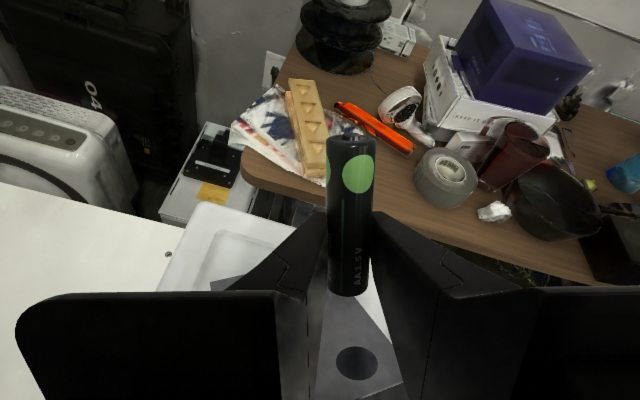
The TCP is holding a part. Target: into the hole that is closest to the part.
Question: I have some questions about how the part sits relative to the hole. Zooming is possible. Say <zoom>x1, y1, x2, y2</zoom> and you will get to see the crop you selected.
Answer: <zoom>230, 100, 530, 400</zoom>
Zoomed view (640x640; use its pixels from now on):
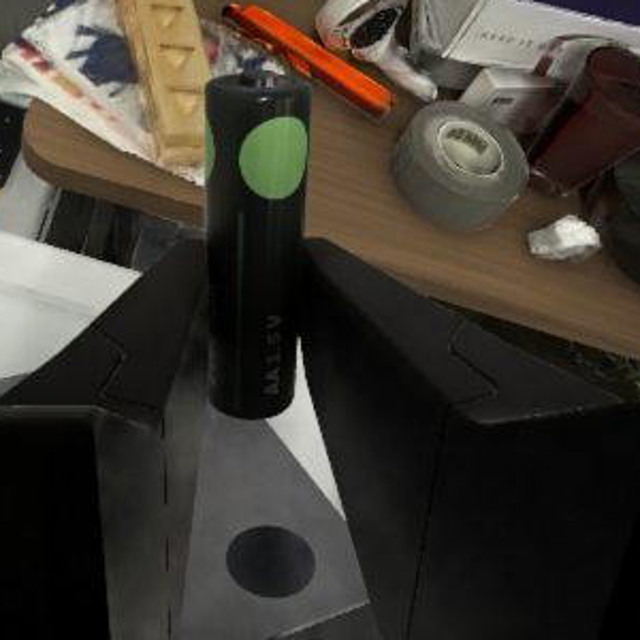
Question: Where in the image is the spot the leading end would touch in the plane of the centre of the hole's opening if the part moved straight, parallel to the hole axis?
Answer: (245, 541)
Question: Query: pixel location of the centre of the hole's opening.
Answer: (270, 559)
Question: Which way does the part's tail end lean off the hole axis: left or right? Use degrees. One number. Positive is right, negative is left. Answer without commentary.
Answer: 0
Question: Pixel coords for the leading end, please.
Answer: (249, 394)
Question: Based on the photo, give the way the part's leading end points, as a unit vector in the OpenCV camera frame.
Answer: [0.01, 0.93, 0.37]
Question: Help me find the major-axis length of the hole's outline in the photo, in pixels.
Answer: 90 px
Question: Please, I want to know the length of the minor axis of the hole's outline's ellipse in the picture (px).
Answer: 71 px
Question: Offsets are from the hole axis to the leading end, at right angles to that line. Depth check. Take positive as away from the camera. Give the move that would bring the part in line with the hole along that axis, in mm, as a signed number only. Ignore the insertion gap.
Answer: -3.5
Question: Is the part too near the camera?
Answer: No
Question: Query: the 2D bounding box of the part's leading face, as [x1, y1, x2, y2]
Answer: [204, 368, 294, 423]
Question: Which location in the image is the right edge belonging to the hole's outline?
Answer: (315, 563)
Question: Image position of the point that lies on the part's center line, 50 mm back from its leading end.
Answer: (257, 77)
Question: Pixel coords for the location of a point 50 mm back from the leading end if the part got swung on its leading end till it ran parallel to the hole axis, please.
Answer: (256, 77)
